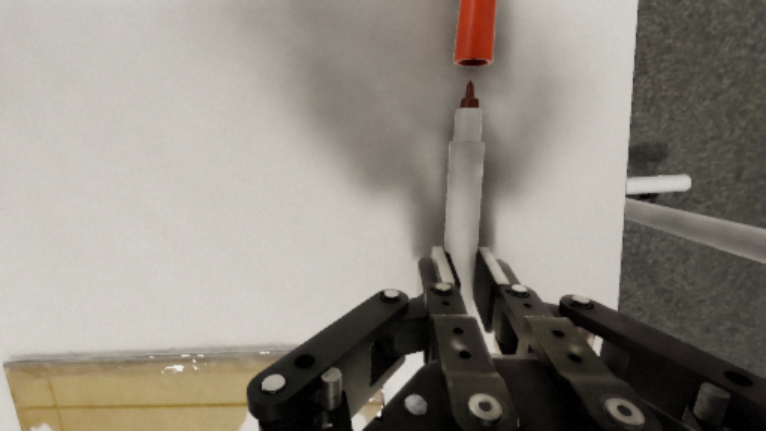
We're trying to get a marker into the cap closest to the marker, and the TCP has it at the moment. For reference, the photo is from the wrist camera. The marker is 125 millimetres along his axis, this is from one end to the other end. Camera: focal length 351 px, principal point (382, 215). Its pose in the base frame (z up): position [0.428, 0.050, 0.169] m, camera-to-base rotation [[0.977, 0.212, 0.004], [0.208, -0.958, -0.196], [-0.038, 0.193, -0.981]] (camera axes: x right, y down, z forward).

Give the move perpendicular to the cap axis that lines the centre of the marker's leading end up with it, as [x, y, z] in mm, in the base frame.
[0.3, 0.1, 0.0]
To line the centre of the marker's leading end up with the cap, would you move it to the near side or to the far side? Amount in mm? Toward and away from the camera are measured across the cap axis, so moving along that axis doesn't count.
Unclear from this view: somewhere between 7 mm to the near side and 5 mm to the far side. A closer look or another angle would help.
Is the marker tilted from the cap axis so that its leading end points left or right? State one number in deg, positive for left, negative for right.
1
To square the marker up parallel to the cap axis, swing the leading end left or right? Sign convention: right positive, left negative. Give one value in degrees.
1
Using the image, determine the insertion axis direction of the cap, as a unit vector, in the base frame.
[-0.17, 0.99, 0.00]
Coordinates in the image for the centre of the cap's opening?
(472, 62)
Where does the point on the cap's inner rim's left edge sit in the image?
(458, 62)
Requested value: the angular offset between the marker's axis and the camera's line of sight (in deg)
79
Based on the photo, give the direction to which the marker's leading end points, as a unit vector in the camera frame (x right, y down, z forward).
[0.02, -0.99, -0.17]
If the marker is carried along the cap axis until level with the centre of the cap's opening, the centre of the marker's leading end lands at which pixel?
(472, 62)
